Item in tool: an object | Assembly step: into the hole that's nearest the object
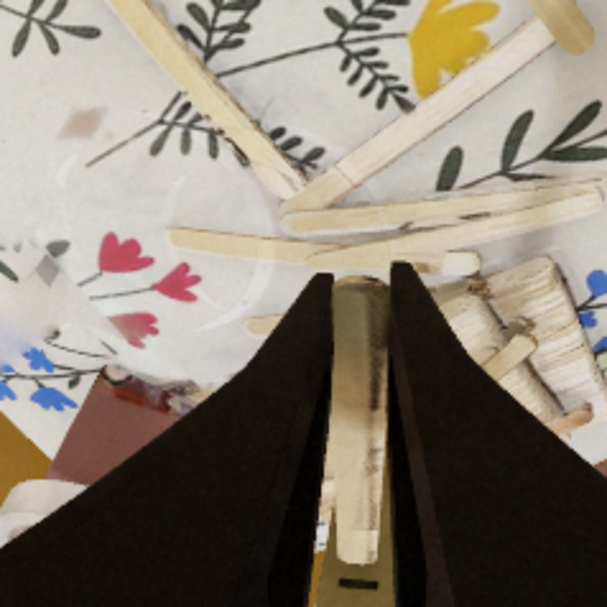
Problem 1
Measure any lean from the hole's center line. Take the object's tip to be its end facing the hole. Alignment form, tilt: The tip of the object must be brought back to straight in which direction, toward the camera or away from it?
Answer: The tip must be brought back 9° toward the camera.
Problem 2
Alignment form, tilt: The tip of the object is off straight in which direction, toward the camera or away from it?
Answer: The tip is off straight by 9° away from the camera.
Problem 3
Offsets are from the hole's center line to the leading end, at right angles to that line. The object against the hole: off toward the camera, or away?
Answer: toward the camera
